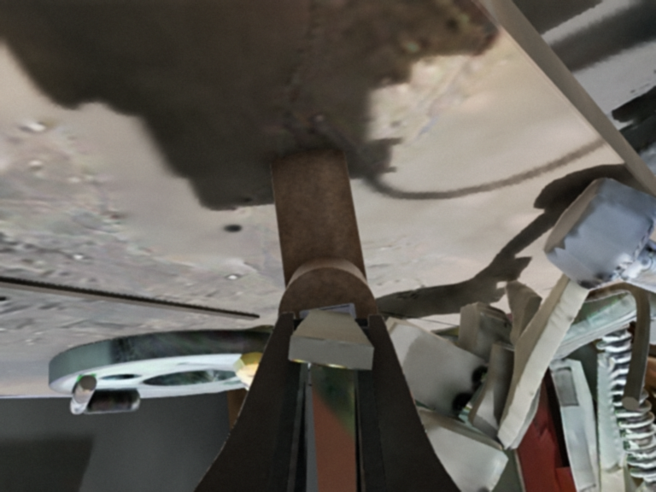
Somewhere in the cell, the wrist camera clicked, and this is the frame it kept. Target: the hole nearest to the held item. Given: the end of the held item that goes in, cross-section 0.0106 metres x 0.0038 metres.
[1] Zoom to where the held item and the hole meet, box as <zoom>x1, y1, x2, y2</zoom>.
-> <zoom>270, 290, 390, 410</zoom>
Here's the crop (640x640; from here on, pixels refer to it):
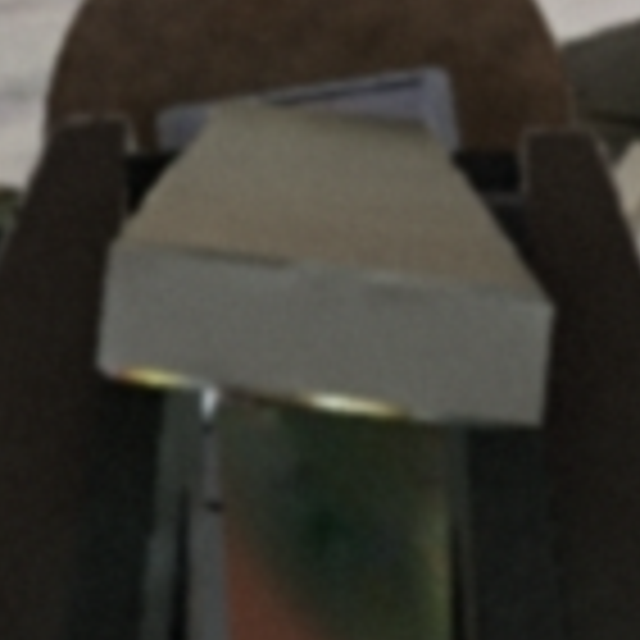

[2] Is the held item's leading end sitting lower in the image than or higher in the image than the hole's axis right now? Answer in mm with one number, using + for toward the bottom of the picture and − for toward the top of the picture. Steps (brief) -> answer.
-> Leading end at (319, 153), hole at (309, 147)
Gap along the axis ≈ 3.0 mm
Pushed straight in, it lands at (319, 140)
Its miss has a component of 7.0 px toward the top of the picture
Scale that way ≈ 22.49 px/mm
Offset = 7.0 / 22.49 = 0.3 mm
Answer: -0.3

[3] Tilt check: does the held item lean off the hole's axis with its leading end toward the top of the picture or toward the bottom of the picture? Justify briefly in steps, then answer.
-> Leading end at (319, 153)
50 mm back along its center line: (320, 326)
If it were straight, that would be at (327, 510)
The difference has a component of 181.9 px toward the top of the picture
At about 35.93 px/mm, that's 181.9 / 35.93 = 5.1 mm
Its tail end leans asin(5.1 / 50) = 6° that way, so its leading end points toward the bottom of the picture
Answer: down

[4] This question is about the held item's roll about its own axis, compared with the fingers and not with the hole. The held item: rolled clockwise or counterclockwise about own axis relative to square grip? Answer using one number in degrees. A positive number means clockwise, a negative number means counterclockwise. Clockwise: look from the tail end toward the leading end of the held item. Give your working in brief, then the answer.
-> Across its leading end, its midline runs from (211, 142) to (428, 165)
Square in the fingers, that would run from (210, 154) to (429, 153)
So it's rolled about 6° clockwise
Answer: 6

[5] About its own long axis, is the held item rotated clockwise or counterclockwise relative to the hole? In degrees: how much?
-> clockwise, 15 degrees

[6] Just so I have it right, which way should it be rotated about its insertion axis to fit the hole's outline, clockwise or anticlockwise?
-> Anticlockwise

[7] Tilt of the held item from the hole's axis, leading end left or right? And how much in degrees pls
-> 0 degrees
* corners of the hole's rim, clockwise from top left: (174, 115), (428, 76), (444, 178), (190, 217)
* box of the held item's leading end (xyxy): [206, 98, 433, 209]
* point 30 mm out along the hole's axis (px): (310, 314)
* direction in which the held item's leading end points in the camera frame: [0.00, 0.03, 1.00]
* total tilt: 6 degrees
